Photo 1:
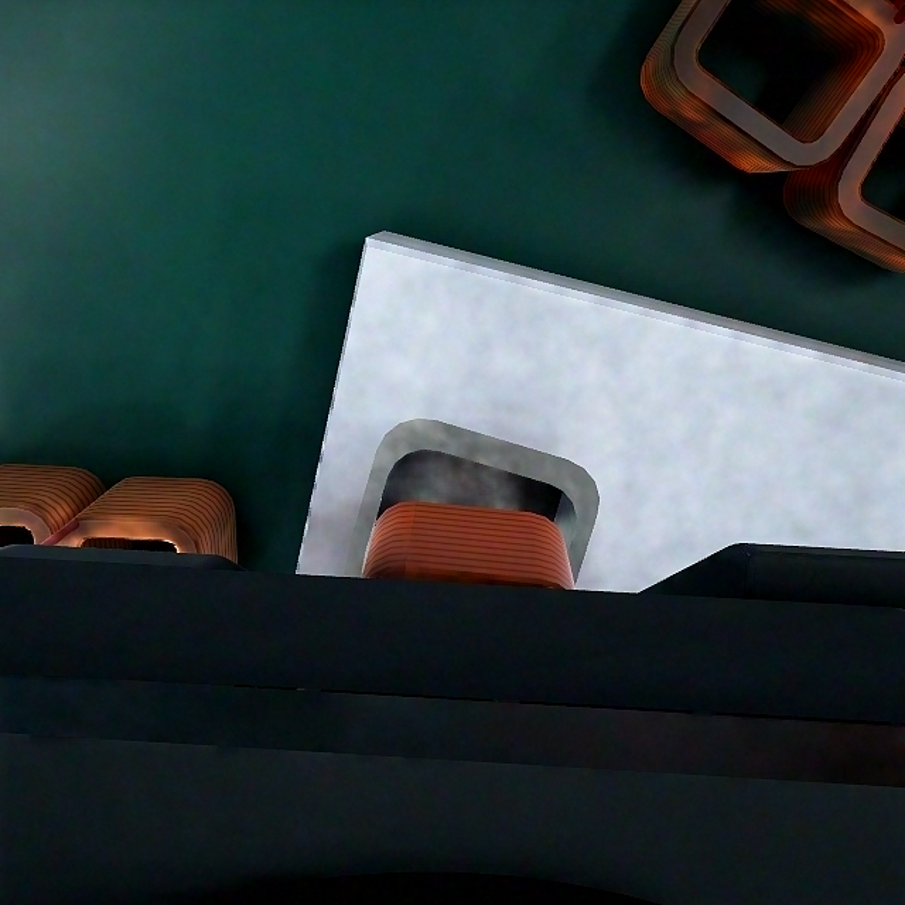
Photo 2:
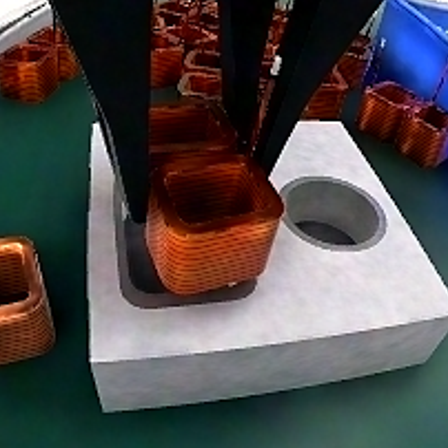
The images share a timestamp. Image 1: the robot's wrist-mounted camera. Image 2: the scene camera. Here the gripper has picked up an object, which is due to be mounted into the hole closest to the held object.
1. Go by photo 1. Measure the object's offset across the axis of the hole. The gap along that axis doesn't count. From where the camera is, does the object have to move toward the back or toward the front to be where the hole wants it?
front

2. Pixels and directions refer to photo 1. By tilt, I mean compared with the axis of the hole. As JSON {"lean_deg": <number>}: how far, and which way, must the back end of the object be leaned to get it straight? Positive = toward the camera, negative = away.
{"lean_deg": 4}

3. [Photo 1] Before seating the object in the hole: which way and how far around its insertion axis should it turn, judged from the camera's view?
clockwise 11°

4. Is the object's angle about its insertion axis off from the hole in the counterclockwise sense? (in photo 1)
Yes.

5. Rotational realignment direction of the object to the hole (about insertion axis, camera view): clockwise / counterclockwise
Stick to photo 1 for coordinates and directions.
clockwise

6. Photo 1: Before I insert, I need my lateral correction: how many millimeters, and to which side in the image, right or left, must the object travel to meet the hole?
2.3 mm, left

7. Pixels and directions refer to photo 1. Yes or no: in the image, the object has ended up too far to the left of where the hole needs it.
No

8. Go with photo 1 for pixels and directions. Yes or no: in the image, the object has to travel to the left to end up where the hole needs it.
Yes
